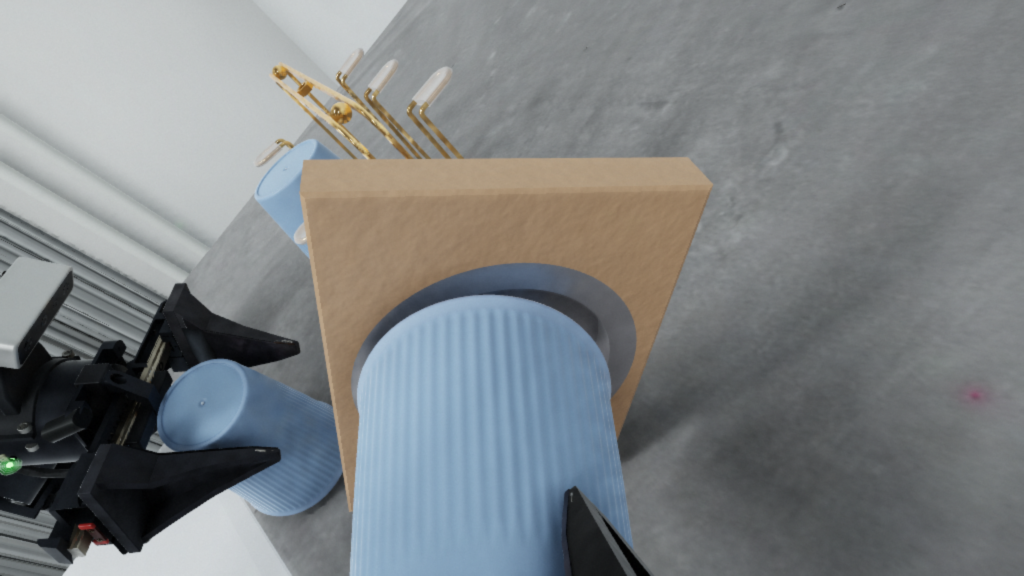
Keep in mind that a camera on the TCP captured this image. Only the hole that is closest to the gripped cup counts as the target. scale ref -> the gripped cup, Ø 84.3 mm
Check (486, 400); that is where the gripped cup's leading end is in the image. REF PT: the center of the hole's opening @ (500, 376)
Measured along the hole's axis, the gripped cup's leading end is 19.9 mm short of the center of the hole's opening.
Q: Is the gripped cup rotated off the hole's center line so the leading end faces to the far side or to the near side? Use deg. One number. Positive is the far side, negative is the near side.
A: 11

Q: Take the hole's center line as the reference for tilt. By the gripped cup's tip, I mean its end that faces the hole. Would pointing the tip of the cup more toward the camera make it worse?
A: No

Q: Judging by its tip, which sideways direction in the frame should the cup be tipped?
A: Left

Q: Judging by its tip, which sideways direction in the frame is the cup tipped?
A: Right

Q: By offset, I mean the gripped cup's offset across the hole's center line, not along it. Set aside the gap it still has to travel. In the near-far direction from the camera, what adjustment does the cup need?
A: Move it farther from the camera.
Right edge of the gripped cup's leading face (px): (609, 378)
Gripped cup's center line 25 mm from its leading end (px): (488, 457)
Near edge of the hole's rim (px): (481, 293)
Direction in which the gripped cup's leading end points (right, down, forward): [-0.07, -0.51, 0.86]
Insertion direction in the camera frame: [-0.21, -0.64, 0.74]
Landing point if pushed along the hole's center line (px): (476, 357)
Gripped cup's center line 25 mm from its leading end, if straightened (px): (500, 465)
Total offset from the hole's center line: 16 mm
